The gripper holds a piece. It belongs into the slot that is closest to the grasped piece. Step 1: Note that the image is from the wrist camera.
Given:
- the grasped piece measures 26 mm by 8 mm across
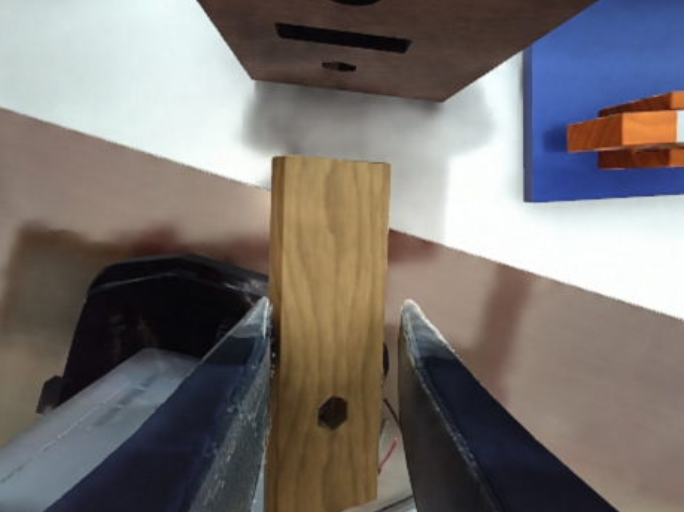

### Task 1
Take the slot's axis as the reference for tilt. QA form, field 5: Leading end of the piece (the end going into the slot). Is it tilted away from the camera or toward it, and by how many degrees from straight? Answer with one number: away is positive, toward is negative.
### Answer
2°

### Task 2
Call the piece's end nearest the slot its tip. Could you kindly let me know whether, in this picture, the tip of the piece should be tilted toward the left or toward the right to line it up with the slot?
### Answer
The tip should be tilted toward the right.

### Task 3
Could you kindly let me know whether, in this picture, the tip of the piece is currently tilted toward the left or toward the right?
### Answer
The tip is tilted toward the left.

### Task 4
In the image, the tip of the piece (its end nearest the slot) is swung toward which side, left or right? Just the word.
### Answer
left
